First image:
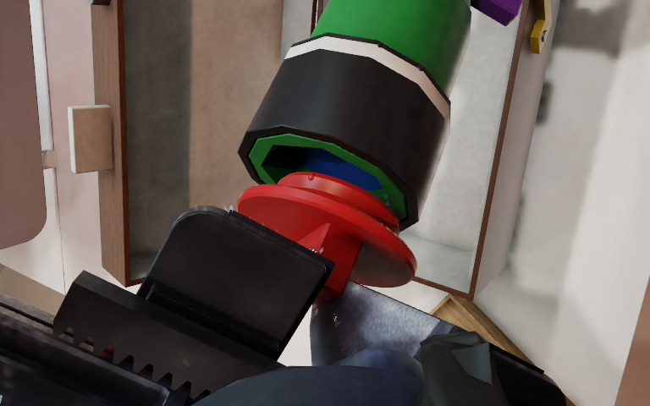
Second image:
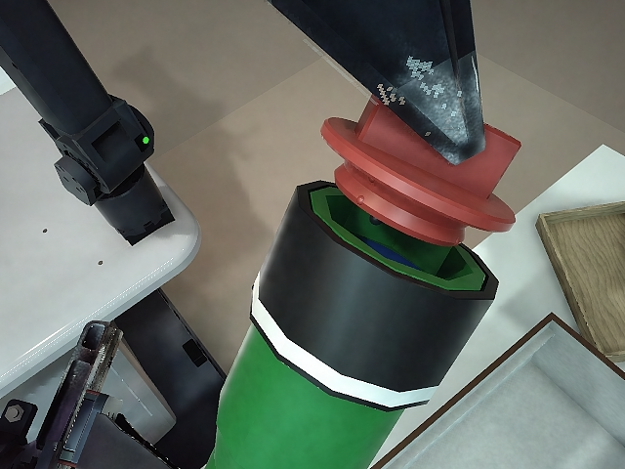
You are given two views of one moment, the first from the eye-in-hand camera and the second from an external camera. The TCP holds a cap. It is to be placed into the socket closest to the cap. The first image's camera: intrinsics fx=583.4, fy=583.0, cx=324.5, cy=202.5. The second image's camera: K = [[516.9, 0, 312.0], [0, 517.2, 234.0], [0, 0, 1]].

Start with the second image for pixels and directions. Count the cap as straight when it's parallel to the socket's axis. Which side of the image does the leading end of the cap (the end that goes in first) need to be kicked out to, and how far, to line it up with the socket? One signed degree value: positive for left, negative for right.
-2°
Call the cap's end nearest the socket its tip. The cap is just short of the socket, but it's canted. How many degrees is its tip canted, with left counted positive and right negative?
+2°
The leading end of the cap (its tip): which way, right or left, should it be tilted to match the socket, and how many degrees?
Right, 2°
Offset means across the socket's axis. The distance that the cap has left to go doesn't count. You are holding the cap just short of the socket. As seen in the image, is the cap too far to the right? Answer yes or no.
No
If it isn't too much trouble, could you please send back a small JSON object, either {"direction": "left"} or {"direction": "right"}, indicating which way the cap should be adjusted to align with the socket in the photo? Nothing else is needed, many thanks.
{"direction": "right"}
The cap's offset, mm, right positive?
-3.8 mm
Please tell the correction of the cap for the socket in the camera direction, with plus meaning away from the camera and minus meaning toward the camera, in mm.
-5.1 mm
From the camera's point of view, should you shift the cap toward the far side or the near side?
The near side
